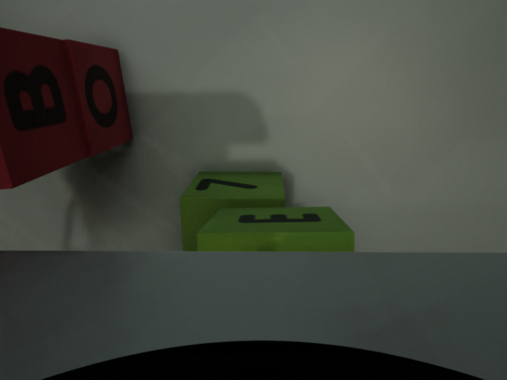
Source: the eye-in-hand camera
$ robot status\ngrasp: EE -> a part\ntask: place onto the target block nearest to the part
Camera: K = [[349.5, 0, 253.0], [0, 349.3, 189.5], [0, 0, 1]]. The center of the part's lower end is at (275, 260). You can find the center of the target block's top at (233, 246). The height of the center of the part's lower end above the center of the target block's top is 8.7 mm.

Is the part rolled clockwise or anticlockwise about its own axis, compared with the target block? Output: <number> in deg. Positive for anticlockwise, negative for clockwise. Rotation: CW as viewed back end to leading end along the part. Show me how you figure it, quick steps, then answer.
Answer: Across its leading end, its midline runs from (222, 260) to (330, 260)
Matched to the target block, that would run from (222, 258) to (330, 262)
So it's rolled about 2° anticlockwise
Answer: 2

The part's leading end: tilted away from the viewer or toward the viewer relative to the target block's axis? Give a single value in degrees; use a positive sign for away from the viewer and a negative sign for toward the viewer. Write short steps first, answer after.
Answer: If it were straight, the part would be seen about 29° from end-on
It's seen about 18° from end-on
Its back end leans 29 - 18 = 11° toward the viewer, so its leading end points away from the viewer
Answer: 11
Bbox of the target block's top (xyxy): [179, 196, 286, 292]
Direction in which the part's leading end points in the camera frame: [0.06, -0.11, 0.99]
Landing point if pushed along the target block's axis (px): (275, 251)
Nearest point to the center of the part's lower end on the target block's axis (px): (231, 254)
